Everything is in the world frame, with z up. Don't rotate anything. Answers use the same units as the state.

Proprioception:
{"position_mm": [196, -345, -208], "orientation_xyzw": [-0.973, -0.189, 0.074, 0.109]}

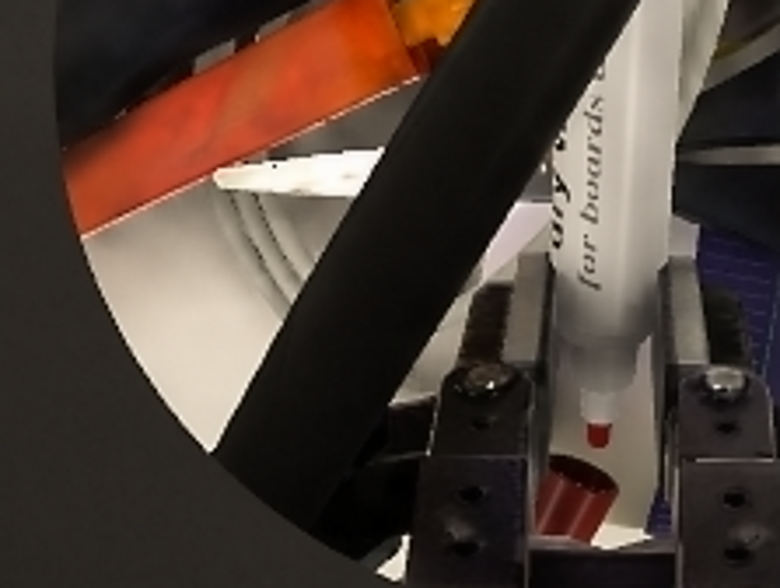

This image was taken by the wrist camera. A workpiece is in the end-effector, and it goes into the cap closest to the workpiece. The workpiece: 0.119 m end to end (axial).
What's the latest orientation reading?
[-0.973, -0.189, 0.074, 0.109]
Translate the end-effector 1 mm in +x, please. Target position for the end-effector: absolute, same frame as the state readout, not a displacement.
[197, -345, -208]
